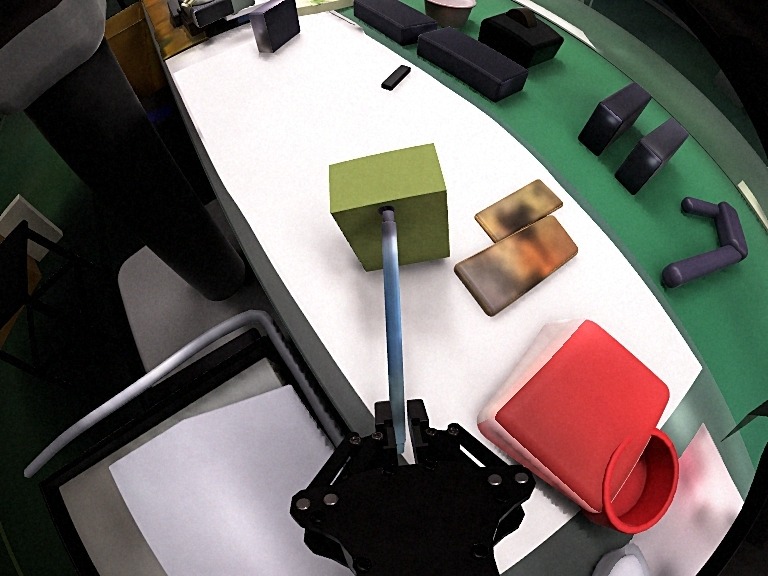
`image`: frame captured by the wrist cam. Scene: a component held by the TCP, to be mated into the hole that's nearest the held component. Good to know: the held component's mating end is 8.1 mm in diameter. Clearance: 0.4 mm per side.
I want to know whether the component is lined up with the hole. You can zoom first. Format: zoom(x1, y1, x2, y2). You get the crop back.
zoom(320, 180, 420, 280)
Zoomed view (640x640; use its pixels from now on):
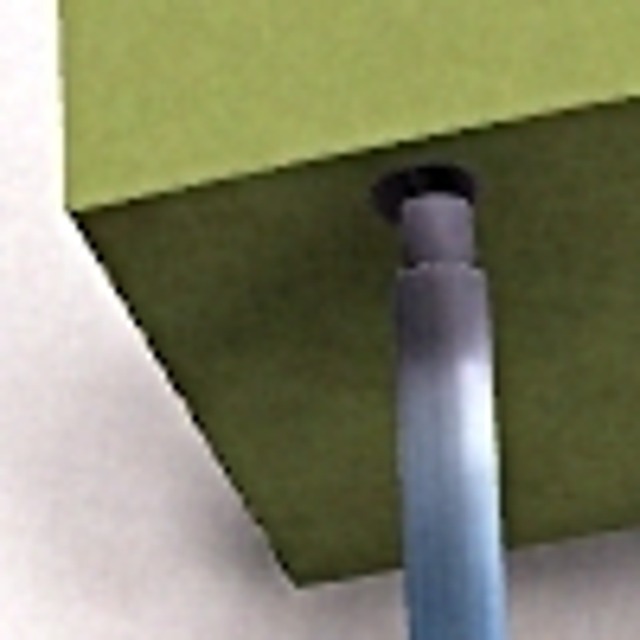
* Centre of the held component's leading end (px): (435, 203)
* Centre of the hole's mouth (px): (426, 195)
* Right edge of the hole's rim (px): (477, 188)
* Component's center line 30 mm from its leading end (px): (452, 556)
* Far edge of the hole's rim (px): (430, 223)
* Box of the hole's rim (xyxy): [375, 165, 476, 223]
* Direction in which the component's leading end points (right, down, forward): [-0.05, -1.00, 0.05]
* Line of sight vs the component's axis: 75°
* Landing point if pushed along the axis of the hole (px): (431, 176)
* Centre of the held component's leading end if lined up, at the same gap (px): (429, 222)

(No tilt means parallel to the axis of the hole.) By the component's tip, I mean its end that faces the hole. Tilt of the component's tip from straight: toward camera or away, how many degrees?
Toward, 19°

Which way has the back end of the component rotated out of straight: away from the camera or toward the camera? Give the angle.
Away from the camera, 19°

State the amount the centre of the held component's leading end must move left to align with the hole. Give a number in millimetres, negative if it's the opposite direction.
0.7

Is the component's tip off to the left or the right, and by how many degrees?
The right, 5°

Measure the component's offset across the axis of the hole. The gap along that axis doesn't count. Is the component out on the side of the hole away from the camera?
No

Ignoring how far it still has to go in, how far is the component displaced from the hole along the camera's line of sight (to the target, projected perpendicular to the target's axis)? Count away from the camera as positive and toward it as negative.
-2.7 mm
